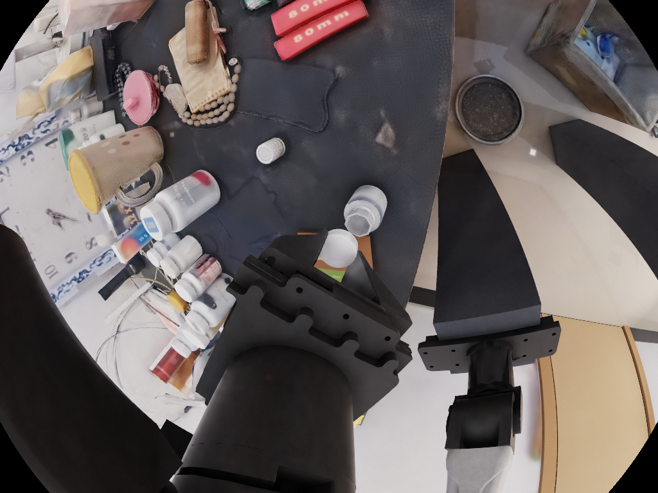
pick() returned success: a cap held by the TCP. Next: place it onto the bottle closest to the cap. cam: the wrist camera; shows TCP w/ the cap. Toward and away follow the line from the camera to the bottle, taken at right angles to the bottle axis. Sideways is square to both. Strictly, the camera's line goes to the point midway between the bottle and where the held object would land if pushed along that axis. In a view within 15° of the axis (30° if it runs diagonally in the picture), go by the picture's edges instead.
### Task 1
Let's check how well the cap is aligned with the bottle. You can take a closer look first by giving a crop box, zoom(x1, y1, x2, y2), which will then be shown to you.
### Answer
zoom(300, 190, 400, 290)
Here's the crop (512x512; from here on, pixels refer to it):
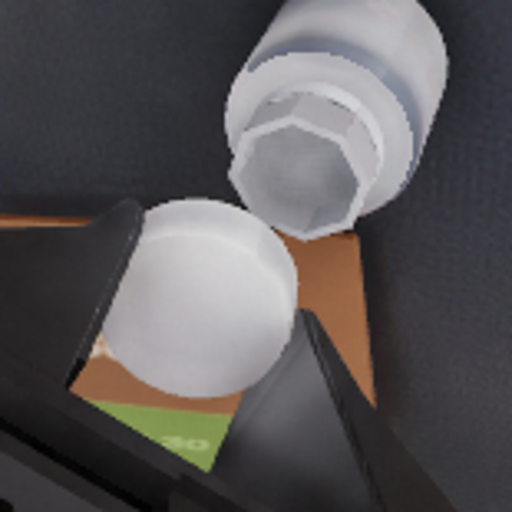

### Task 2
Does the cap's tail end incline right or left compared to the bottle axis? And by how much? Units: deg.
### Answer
7 degrees right

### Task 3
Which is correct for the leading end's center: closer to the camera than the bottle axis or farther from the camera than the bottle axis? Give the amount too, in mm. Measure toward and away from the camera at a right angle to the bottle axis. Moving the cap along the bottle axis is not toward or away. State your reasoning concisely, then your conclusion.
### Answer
Leading end at [203, 278], bottle at [297, 179]
Gap along the axis ≈ 20.2 mm
Pushed straight on, it lands at [245, 204]
Its miss has a component of 46.3 px farther from the camera
Scale that way ≈ 5.3 px/mm
Offset = 46.3 / 5.3 = 8.7 mm
Answer: 8.7 mm farther

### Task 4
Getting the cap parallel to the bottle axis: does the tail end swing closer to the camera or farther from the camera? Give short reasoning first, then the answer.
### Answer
If it were straight, the cap would be seen about 41° from end-on
It's seen about 32° from end-on
Its tail end leans 41 - 32 = 9° closer to the camera, so its leading end points farther from the camera
Answer: farther

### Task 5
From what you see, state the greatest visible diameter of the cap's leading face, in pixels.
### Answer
189

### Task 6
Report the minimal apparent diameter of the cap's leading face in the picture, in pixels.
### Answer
160

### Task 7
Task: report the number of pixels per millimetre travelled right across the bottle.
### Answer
6.7
